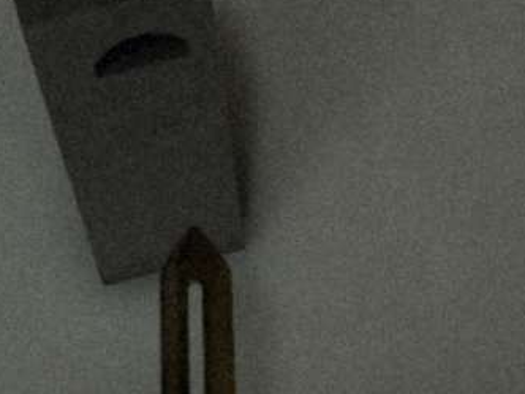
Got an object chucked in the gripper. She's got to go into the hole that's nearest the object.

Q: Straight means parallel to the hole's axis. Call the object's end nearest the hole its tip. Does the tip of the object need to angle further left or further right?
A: Further left
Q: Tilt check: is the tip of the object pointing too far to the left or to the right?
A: right
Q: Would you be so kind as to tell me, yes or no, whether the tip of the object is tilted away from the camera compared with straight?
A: Yes
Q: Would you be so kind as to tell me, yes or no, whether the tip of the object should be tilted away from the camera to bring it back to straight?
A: No
